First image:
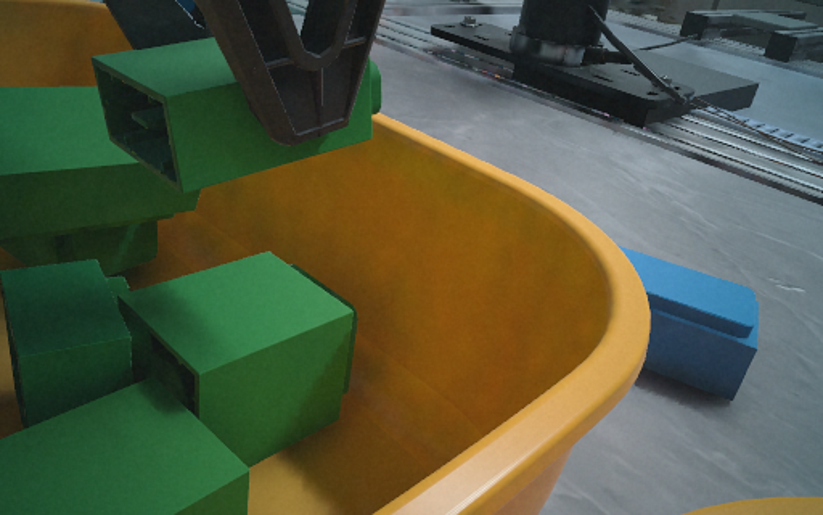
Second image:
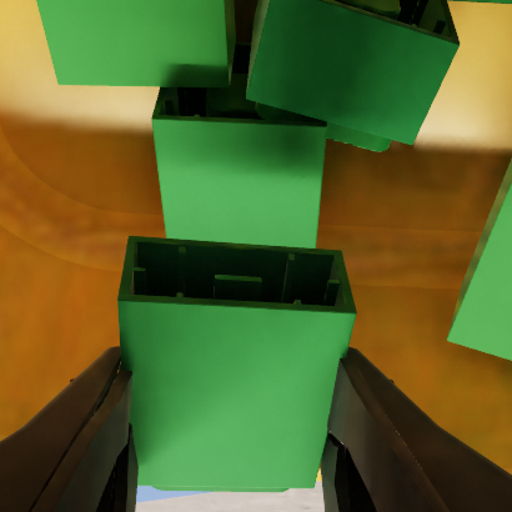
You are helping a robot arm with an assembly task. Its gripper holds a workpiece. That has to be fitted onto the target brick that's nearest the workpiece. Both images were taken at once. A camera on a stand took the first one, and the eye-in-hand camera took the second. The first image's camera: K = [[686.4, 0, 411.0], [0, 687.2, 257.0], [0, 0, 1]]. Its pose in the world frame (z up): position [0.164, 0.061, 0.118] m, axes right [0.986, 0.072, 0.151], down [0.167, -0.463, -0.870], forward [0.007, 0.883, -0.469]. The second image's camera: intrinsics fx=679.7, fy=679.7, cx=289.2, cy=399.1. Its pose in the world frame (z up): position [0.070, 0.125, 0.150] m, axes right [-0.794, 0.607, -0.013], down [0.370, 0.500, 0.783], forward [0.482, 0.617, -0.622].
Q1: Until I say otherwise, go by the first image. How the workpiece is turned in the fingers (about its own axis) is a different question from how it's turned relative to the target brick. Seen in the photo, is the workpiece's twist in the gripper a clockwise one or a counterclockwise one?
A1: It's a clockwise twist.
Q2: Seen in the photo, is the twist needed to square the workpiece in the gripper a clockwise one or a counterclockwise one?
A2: It's a counterclockwise twist.
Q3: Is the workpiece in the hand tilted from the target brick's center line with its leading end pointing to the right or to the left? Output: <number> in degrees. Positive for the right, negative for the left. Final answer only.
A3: 8.8
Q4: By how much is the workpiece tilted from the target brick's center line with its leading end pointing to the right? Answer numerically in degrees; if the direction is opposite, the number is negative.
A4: 8.8
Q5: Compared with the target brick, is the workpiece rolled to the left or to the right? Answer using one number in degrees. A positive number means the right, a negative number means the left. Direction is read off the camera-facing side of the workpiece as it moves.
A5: -5.2
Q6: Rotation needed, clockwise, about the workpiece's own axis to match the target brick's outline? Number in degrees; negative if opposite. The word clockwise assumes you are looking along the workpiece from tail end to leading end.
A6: -5.2
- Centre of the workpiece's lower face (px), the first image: (241, 140)
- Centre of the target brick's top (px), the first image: (238, 303)
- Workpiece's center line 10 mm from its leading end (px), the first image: (235, 88)
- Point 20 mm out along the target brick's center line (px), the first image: (242, 219)
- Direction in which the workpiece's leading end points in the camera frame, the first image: [0.00, 0.87, 0.50]
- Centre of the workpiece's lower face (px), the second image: (229, 341)
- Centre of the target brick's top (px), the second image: (240, 211)
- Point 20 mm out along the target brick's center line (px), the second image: (234, 277)
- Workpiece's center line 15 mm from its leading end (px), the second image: (230, 404)
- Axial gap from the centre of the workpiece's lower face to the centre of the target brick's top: 36.9 mm
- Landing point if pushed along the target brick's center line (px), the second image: (241, 208)
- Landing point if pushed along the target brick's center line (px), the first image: (235, 303)
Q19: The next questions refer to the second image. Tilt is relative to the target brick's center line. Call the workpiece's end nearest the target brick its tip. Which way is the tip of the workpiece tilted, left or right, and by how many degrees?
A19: Left, 4.4 degrees
